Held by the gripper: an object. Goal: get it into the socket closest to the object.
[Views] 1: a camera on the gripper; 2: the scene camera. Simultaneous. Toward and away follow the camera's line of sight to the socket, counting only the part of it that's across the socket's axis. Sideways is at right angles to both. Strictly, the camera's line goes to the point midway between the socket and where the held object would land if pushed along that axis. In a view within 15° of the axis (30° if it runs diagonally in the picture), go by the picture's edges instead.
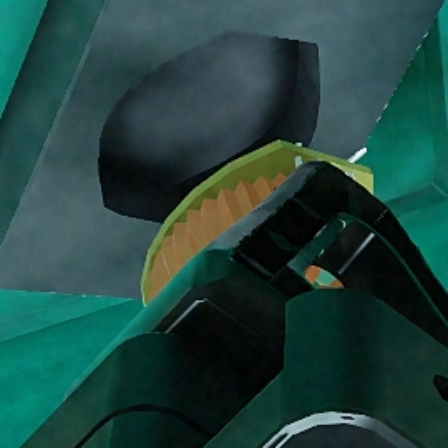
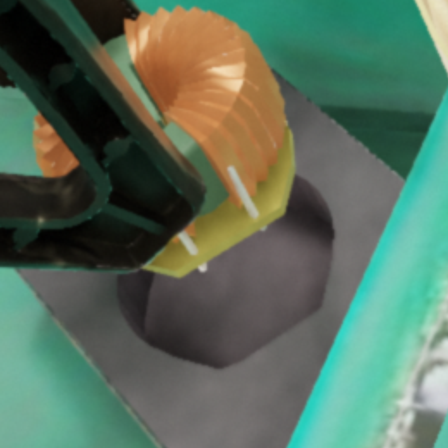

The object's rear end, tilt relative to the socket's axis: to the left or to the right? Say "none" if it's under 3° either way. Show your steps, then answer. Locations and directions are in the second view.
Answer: Leading end at (185, 167)
10 mm back along its center line: (154, 117)
If it were straight, that would be at (154, 117)
The difference has a component of 0.4 px to the left
At about 8.13 px/mm, that's 0.4 / 8.13 = 0.0 mm
Its rear end leans asin(0.0 / 10) = 0° that way
So: none

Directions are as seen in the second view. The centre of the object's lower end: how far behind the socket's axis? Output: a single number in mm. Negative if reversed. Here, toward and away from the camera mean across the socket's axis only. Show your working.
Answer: The second view: leading end at (185, 167), socket at (223, 257)
The first view: leading end at (255, 237), socket at (210, 134)
Let g be the gap along the axis, d the offset away from the second view's camera, and s the offset to the right in the second view
s ≈ 2.0 mm
In the second view it looks 12.1 mm out along the axis: 0.7 g + 0.72 d = 12.1
In the first view it looks 14.7 mm out along the axis: 0.71 g - 0.48 d + 0.52 s = 14.7
Solving: g = 18.5 mm, d = -1.1 mm
So: -1.1
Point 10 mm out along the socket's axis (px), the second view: (194, 211)
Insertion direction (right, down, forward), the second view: [0.38, 0.65, 0.66]
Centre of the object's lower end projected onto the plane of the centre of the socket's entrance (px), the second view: (239, 254)
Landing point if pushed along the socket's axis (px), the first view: (218, 143)
